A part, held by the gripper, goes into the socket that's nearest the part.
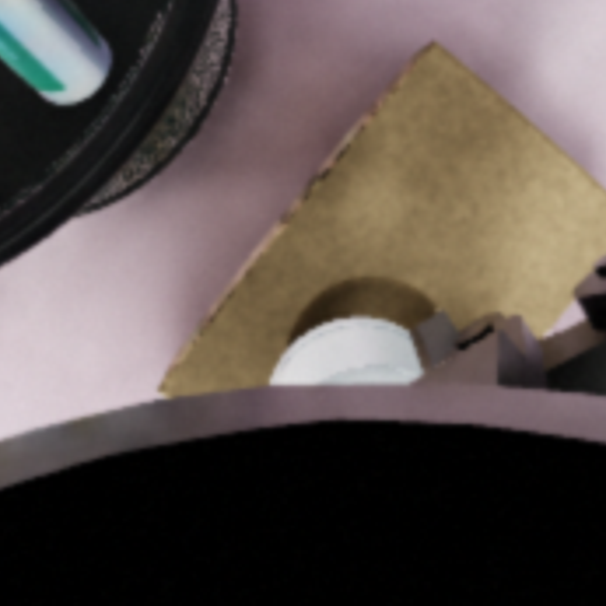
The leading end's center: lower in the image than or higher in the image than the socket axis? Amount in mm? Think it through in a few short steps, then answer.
Leading end at [356, 399], socket at [370, 359]
Gap along the axis ≈ 12.1 mm
Pushed straight in, it lands at [351, 381]
Its miss has a component of 21.9 px down in the image
Scale that way ≈ 5.37 px/mm
Offset = 21.9 / 5.37 = 4.1 mm
So: lower, 4.1 mm

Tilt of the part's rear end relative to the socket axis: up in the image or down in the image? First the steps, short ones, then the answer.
Leading end at [356, 399]
10 mm back along its center line: [363, 426]
If it were straight, that would be at [360, 416]
The difference has a component of 10.2 px down in the image
At about 6.03 px/mm, that's 10.2 / 6.03 = 1.7 mm
Its rear end leans asin(1.7 / 10) = 10° that way, so its leading end points up in the image
So: down
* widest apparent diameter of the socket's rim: 168 px
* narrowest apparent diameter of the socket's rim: 161 px
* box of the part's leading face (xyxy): [268, 317, 442, 475]
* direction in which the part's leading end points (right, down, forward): [-0.09, -0.51, 0.86]
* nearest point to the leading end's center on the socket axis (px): [377, 376]
